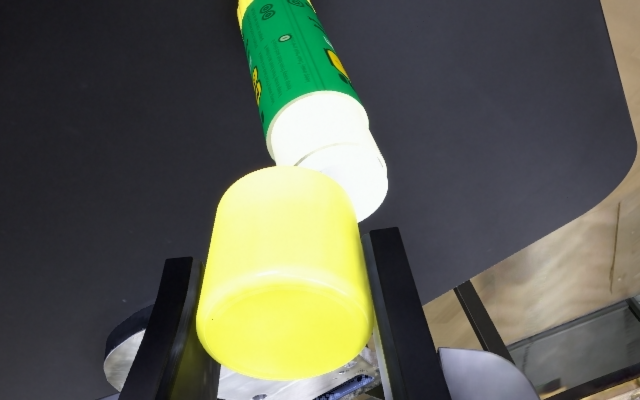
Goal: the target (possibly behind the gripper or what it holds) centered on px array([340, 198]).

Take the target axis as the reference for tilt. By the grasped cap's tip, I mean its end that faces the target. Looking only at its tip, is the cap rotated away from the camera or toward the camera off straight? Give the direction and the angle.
Away from the camera, 10°

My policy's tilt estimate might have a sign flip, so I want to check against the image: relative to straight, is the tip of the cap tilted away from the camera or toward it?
The tip is tilted away from the camera.

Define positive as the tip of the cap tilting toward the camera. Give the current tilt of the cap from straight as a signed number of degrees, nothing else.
-10

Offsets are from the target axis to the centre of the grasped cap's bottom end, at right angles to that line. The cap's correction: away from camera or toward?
Away from the camera.

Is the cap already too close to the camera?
Yes

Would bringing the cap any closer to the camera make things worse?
Yes

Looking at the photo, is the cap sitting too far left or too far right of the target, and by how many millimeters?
Too far left, 13.7 mm

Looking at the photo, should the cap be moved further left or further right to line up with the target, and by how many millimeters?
Further right, 13.7 mm

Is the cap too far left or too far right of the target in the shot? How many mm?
Left, 13.7 mm

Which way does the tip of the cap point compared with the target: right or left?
Right

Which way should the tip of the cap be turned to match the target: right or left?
Left

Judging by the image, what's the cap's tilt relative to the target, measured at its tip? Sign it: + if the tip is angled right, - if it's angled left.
8°
